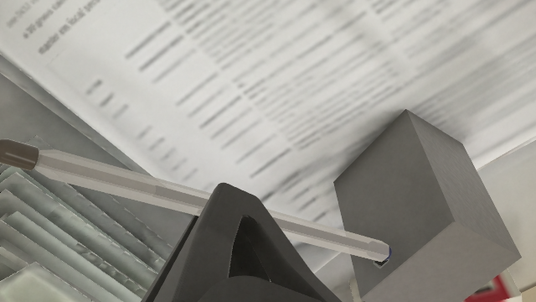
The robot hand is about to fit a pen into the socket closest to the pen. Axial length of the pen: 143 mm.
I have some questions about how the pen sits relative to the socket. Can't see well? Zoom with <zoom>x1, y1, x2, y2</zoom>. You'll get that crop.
<zoom>320, 152, 470, 302</zoom>
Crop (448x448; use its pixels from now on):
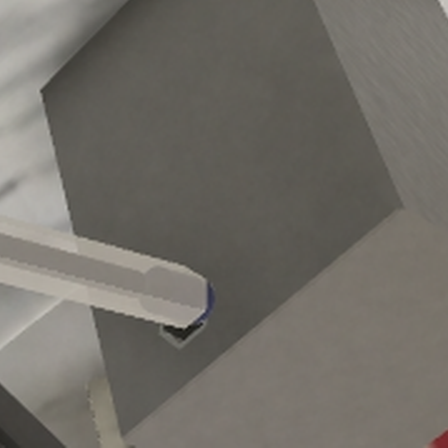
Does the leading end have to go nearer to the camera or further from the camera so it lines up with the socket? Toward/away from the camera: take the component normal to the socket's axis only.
Further
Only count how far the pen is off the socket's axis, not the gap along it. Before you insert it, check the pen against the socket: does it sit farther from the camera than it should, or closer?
Closer
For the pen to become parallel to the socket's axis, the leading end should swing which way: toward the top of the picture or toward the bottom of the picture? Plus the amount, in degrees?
Down, 7 degrees
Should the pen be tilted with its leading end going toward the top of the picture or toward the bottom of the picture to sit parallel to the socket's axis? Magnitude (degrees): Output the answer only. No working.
Down, 7 degrees
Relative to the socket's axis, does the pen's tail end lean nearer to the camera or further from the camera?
Nearer
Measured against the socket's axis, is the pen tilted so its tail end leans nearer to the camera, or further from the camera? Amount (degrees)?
Nearer, 10 degrees
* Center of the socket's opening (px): (184, 311)
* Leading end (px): (197, 300)
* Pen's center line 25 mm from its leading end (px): (55, 263)
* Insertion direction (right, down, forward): [0.81, 0.41, 0.41]
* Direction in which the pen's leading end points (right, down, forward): [0.78, 0.27, 0.57]
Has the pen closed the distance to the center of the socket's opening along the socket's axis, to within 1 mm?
No
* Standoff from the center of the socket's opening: 9.2 mm
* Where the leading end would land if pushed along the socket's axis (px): (250, 325)
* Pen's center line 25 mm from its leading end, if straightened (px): (44, 228)
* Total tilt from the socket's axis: 12 degrees
